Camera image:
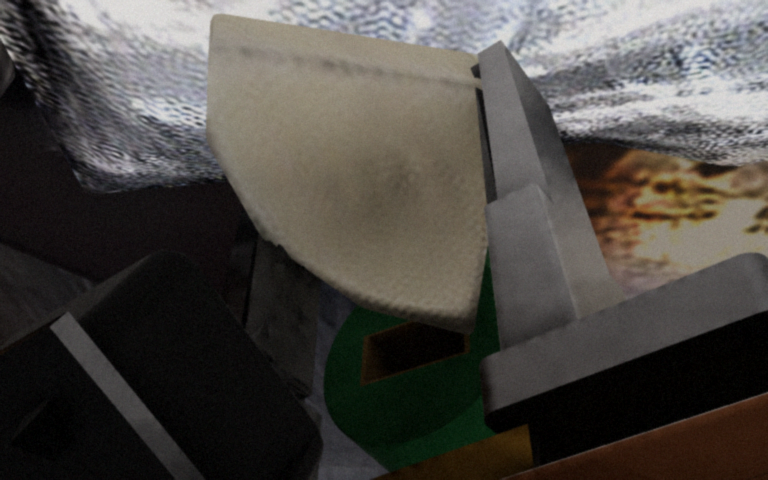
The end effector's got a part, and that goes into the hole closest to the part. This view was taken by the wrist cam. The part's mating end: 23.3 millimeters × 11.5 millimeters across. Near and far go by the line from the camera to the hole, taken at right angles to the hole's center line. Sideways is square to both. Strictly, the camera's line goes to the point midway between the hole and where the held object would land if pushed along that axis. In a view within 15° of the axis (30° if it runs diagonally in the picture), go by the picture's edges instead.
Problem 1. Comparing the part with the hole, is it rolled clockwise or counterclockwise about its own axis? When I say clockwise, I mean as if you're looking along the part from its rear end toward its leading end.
counterclockwise
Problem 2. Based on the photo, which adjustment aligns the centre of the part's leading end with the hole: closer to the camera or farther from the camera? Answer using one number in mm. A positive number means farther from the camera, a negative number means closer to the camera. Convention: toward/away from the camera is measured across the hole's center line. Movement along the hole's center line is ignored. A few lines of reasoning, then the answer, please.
Leading end at x=465, y=313, hole at x=413, y=344
Gap along the axis ≈ 4.0 mm
Pushed straight in, it lands at x=474, y=324
Its miss has a component of 25.5 px closer to the camera
Scale that way ≈ 3.33 px/mm
Offset = 25.5 / 3.33 = 7.7 mm
Final answer: 7.7
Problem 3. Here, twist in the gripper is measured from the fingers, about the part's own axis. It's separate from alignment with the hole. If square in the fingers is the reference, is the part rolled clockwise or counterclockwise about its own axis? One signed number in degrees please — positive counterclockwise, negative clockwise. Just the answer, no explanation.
11
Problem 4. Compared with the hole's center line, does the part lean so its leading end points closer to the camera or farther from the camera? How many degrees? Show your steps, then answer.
Leading end at x=465, y=313
50 mm back along its center line: x=328, y=148
If it were straight, that would be at x=328, y=147
The difference has a component of 1.1 px closer to the camera
At about 2.92 px/mm, that's 1.1 / 2.92 = 0.4 mm
Its rear end leans asin(0.4 / 50) = 0° that way
Final answer: 0°
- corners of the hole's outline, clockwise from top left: x=368, y=337, x=463, y=304, x=464, y=351, x=364, y=383
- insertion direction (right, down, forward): [0.52, 0.61, 0.59]
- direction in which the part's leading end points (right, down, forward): [0.52, 0.61, 0.60]
